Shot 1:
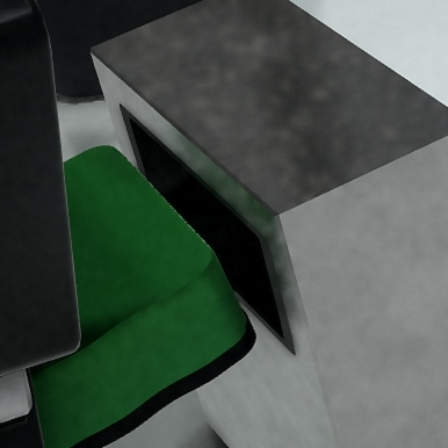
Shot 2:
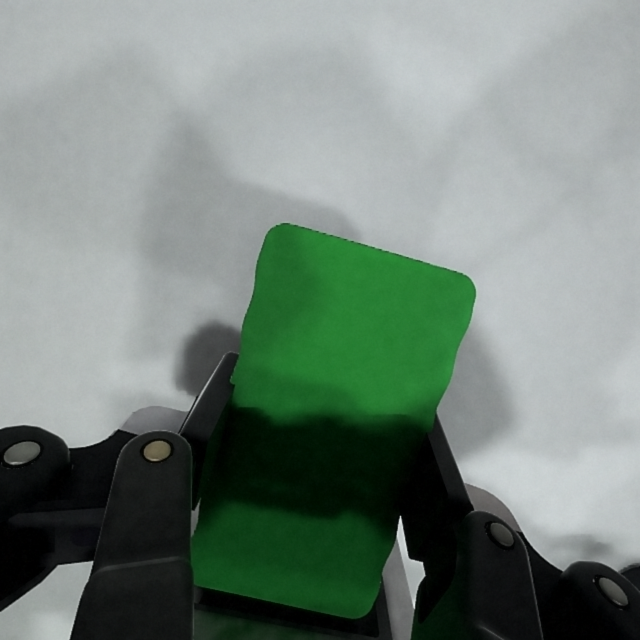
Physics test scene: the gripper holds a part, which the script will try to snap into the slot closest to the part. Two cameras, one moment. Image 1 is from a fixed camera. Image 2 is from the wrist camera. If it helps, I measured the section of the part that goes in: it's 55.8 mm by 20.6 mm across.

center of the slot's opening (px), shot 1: (203, 224)
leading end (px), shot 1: (185, 235)
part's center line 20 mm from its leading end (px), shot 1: (87, 295)
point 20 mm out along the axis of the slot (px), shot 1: (103, 270)
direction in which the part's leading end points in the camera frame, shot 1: [0.83, -0.51, 0.21]
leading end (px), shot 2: (278, 574)
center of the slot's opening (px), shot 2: (289, 581)
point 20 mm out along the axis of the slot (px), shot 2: (304, 534)
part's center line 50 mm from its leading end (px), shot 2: (321, 427)
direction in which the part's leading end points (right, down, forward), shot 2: [-0.27, 0.96, 0.12]
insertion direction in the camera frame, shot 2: [-0.25, 0.93, 0.27]
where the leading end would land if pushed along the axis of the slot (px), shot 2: (274, 586)
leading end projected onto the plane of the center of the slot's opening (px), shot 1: (211, 223)

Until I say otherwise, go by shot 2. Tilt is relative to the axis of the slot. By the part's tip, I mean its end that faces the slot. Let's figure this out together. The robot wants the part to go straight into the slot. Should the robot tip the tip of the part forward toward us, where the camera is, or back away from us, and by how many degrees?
Back away from us, 9 degrees.

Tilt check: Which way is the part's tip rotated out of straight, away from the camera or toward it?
The tip is rotated 9° toward the camera.

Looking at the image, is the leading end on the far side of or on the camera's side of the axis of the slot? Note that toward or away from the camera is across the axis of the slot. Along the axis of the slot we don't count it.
camera's side

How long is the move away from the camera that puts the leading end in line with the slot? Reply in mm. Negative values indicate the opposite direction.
3.2

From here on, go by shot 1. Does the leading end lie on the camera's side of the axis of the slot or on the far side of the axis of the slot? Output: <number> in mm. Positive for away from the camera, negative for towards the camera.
-5.2

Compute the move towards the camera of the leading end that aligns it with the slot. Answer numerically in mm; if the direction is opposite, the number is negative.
-5.2
